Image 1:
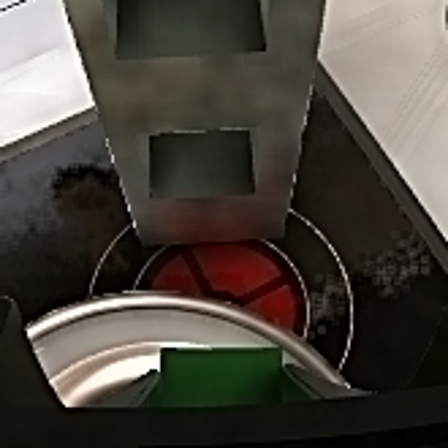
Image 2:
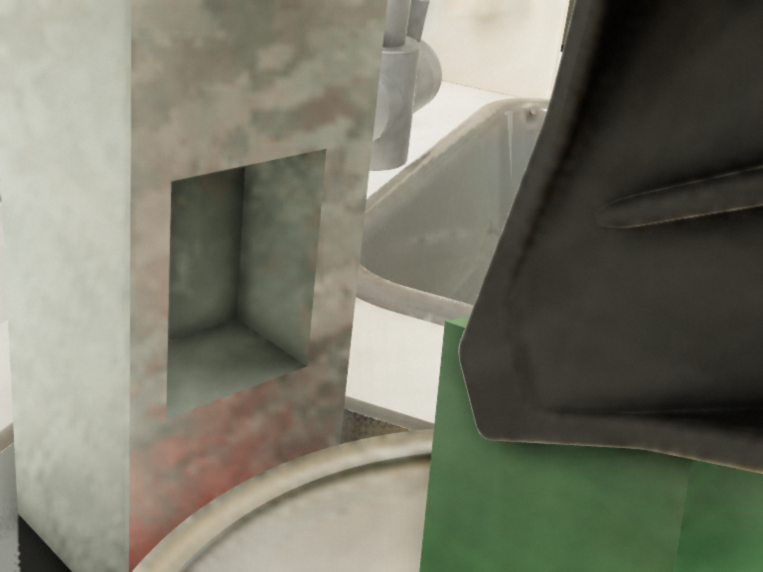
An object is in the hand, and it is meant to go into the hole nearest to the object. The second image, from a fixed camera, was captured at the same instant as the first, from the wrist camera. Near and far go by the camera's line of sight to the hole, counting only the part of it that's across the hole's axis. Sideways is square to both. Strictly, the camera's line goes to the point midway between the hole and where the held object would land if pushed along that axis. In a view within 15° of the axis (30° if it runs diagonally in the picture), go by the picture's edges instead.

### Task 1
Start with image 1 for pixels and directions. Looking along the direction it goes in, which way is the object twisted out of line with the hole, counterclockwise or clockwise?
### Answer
It's twisted 7.8° clockwise out of line.
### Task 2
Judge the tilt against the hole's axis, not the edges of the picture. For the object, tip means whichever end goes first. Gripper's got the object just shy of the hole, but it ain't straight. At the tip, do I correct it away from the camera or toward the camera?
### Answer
Toward
